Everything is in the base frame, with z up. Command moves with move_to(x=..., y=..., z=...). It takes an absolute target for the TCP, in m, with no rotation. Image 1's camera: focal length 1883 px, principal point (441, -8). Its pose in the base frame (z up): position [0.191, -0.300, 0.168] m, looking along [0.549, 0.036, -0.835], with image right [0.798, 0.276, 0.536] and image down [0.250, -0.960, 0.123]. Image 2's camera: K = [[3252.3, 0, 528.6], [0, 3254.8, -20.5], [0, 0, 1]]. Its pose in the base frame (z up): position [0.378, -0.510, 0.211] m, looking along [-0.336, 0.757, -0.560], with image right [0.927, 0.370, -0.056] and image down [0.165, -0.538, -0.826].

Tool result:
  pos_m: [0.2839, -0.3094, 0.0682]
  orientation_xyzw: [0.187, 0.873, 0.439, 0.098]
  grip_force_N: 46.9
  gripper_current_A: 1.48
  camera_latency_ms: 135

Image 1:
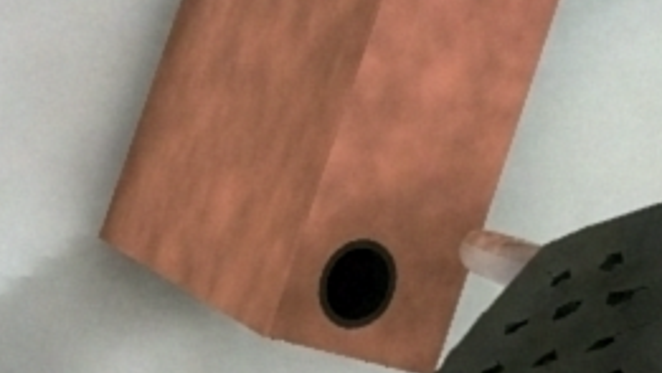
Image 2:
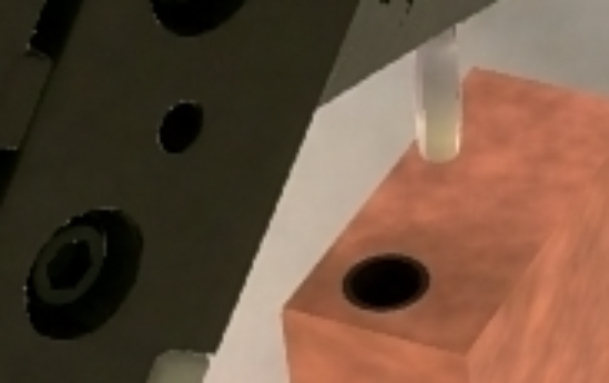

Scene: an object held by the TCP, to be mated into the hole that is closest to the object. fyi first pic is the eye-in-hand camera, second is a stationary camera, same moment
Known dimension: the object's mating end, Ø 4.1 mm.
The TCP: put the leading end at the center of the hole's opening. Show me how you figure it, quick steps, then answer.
Now at [0.2839, -0.3094, 0.0682]
Move by [-0.0031, -0.0060, -0.0098]
x: 0.2839 - 0.0031 = 0.2808
y: -0.3094 - 0.0060 = -0.3154
z: 0.0682 - 0.0098 = 0.0584
So: move_to(x=0.2808, y=-0.3154, z=0.0584)

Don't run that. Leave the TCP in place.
move_to(x=0.2839, y=-0.3094, z=0.0682)
